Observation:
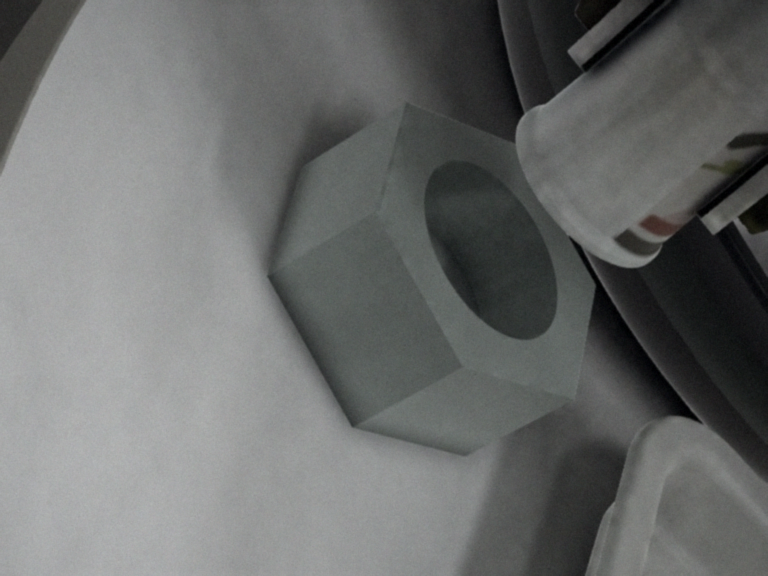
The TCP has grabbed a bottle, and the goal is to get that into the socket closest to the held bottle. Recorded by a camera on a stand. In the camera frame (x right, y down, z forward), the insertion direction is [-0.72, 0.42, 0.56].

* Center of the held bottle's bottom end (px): (584, 190)
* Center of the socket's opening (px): (492, 249)
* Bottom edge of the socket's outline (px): (541, 335)
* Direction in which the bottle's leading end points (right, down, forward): [-0.65, 0.56, 0.51]

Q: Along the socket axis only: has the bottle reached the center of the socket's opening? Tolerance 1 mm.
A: No
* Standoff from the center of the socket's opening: 0.027 m
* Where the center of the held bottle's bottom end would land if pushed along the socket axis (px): (497, 240)
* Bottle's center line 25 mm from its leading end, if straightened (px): (669, 141)

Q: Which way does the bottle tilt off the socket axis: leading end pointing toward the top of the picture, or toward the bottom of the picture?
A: Down

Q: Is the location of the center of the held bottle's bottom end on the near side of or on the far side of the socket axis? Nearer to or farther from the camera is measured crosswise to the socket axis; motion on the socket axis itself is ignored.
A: Far side

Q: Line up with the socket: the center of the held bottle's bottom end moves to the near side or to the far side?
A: Near side

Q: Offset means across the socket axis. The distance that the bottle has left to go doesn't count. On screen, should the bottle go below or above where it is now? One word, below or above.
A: below

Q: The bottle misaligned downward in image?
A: No
